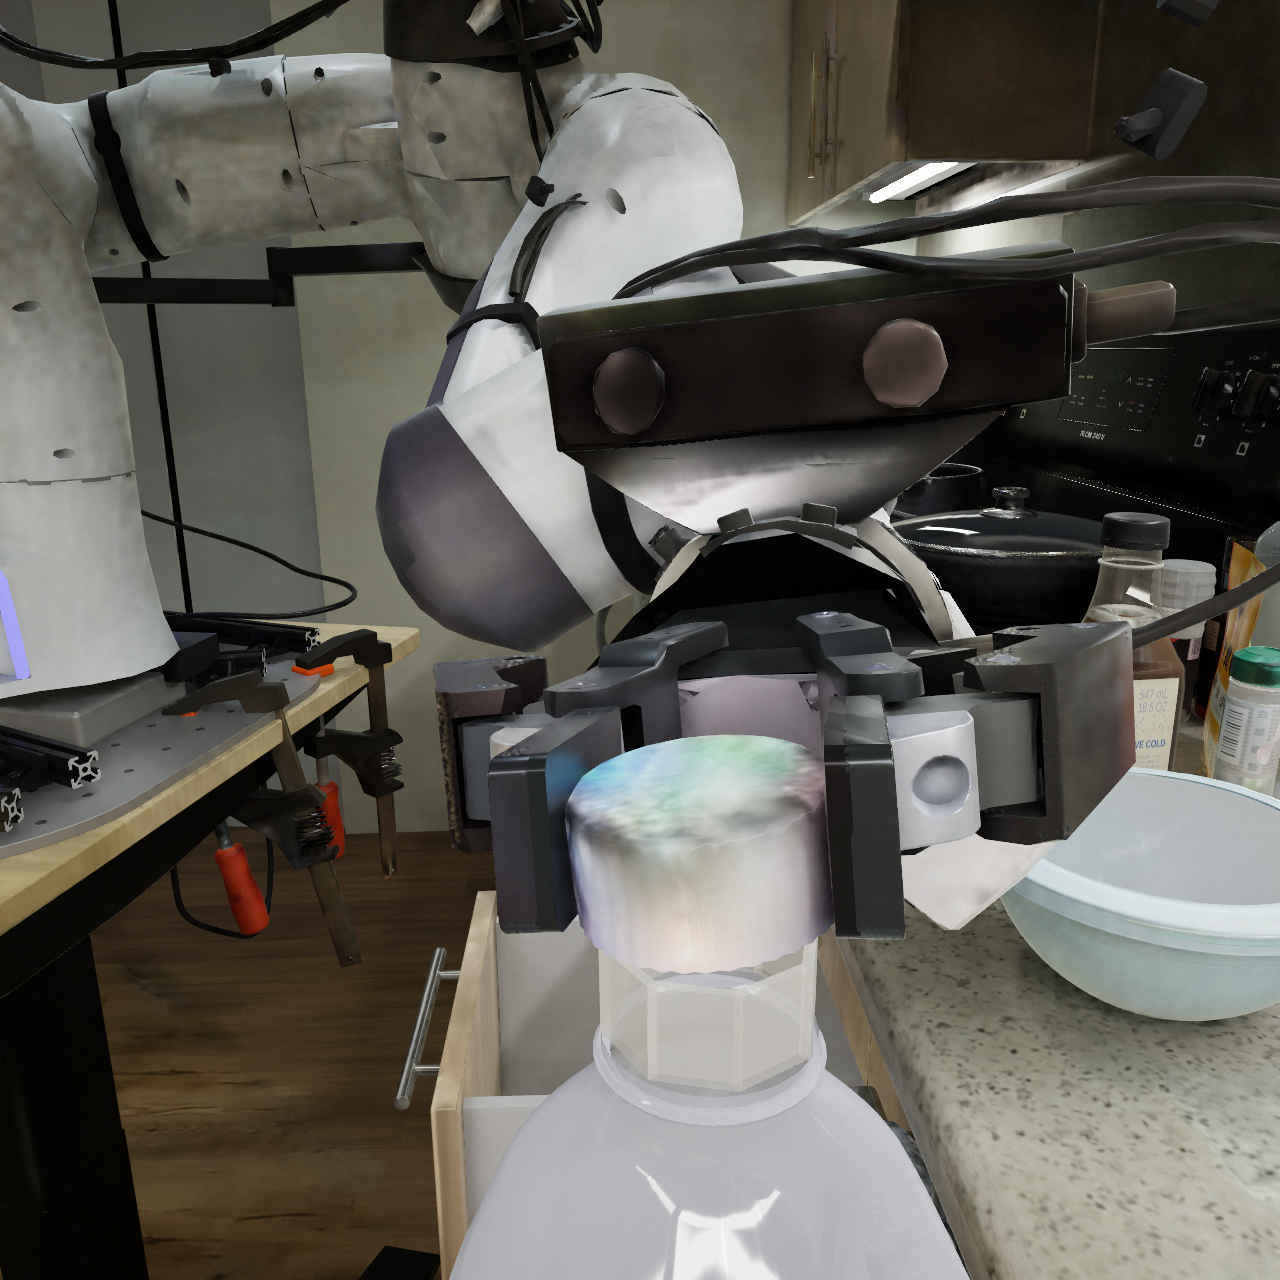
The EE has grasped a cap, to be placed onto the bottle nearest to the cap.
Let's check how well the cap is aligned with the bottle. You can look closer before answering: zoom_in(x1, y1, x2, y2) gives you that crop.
zoom_in(490, 700, 930, 1140)
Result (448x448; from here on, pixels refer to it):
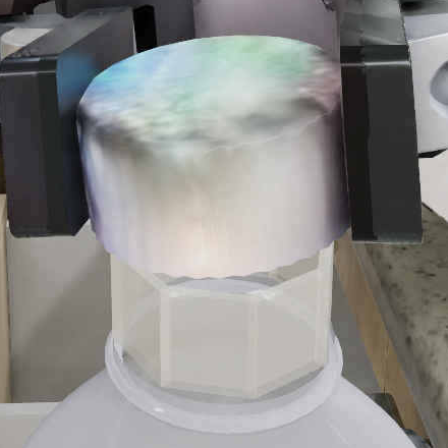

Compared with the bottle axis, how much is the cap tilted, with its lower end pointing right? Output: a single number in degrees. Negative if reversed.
7

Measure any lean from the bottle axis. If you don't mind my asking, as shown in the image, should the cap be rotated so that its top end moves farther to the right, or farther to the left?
Its top end should move 7° farther to the right.

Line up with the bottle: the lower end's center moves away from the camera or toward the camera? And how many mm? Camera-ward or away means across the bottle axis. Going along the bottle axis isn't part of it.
0 mm

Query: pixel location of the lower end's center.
x=226, y=202

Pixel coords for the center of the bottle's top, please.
x=223, y=236

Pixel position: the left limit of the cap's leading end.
x=91, y=213

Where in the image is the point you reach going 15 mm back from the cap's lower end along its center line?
x=212, y=90

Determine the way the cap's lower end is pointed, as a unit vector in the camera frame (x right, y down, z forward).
[0.13, 0.96, 0.26]

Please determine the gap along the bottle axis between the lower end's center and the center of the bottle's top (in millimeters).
5 mm

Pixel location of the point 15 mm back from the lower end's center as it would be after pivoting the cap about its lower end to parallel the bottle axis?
x=227, y=89

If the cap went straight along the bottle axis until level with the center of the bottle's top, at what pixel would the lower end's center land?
x=226, y=235
